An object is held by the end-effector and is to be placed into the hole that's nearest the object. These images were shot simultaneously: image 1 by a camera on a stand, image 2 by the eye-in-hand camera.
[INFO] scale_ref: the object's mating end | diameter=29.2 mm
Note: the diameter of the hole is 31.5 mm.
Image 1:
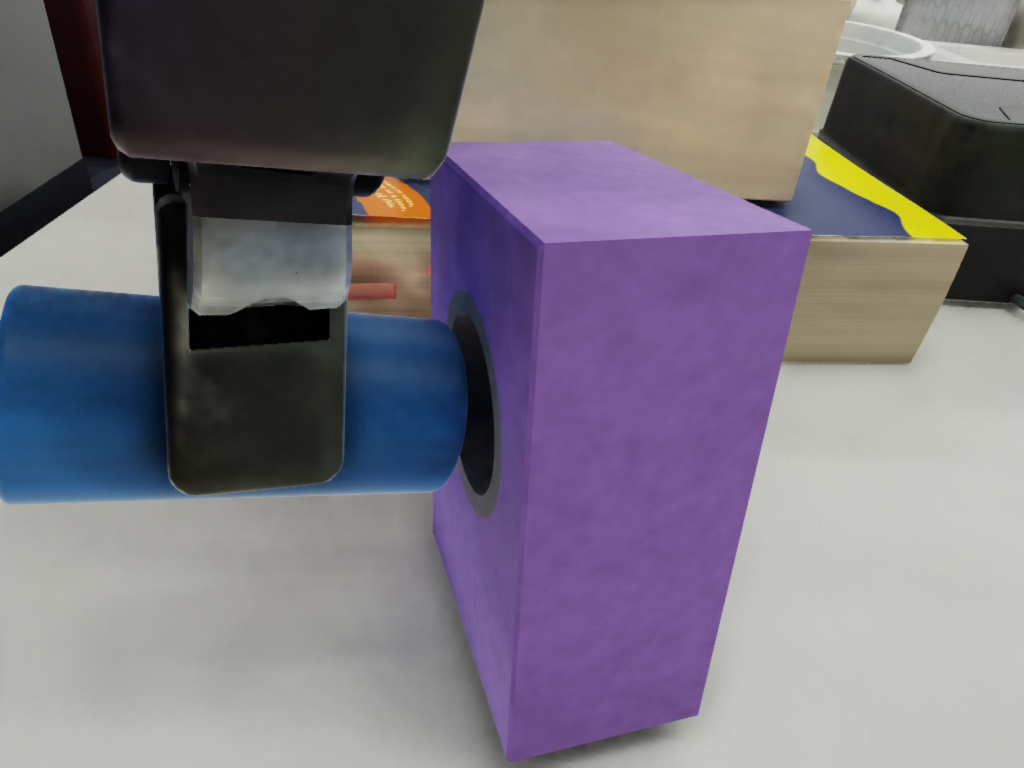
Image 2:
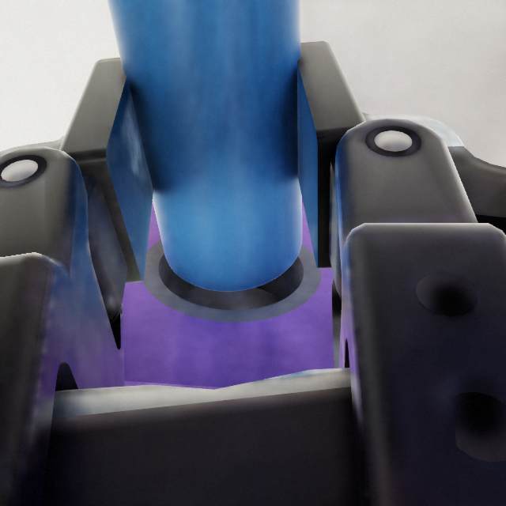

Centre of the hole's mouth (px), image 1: (469, 403)
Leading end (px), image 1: (435, 405)
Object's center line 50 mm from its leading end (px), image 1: (97, 395)
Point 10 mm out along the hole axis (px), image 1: (411, 410)
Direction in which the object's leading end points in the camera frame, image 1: [0.89, 0.04, 0.46]
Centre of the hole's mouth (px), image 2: (231, 266)
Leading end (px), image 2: (233, 243)
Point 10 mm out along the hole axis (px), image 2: (233, 225)
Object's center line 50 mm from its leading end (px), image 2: (205, 3)
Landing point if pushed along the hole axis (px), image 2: (232, 266)
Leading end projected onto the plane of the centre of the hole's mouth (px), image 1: (469, 401)
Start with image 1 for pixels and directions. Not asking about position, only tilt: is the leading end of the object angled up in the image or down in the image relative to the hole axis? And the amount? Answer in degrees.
Down, 7 degrees
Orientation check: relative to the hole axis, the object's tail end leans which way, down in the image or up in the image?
Up
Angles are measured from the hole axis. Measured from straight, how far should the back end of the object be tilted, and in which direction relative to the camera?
11°, away from the camera
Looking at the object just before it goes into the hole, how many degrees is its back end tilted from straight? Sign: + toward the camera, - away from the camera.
+11°
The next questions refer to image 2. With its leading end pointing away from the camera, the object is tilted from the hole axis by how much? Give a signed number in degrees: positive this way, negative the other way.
12
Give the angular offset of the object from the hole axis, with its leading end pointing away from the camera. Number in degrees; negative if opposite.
12
